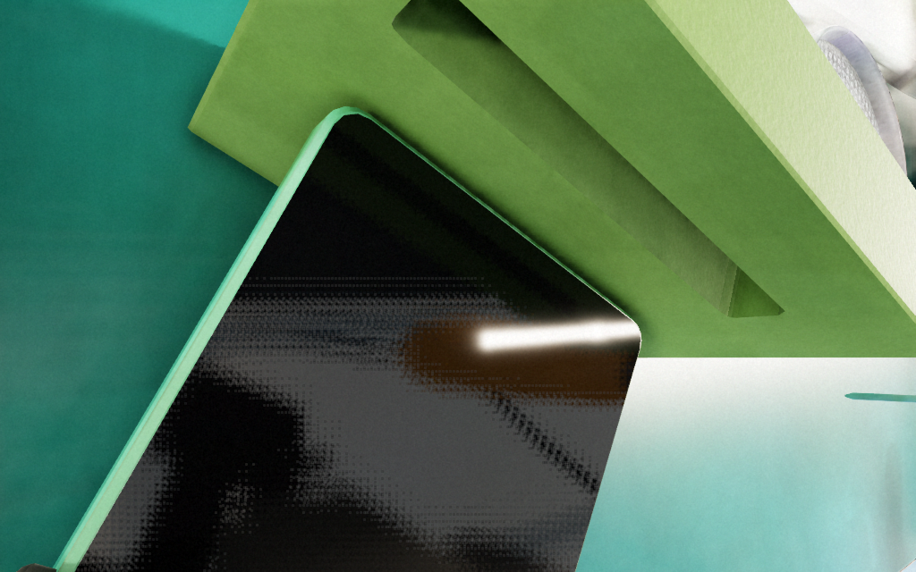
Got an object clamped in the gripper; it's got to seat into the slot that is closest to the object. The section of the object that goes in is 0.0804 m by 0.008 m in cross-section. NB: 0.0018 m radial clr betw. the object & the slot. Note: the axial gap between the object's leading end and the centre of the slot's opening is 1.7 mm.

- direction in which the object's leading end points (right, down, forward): [0.37, -0.87, 0.33]
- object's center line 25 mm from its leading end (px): [462, 349]
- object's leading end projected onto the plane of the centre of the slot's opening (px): [513, 224]
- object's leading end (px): [510, 231]
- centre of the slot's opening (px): [620, 193]
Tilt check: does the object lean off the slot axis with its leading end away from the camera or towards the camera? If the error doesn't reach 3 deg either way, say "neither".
neither
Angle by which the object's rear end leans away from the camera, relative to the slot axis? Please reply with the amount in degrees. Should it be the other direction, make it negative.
1.3
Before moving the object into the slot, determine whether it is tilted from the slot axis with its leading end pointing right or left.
right
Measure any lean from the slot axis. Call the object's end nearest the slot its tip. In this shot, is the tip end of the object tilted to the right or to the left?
It's tilted to the right.
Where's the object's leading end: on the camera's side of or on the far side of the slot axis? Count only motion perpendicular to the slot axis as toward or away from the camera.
far side
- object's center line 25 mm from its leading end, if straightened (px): [466, 349]
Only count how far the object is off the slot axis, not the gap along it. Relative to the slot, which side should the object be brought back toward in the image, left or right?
Right
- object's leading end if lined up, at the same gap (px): [617, 202]
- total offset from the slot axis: 25 mm
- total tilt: 2.0 deg
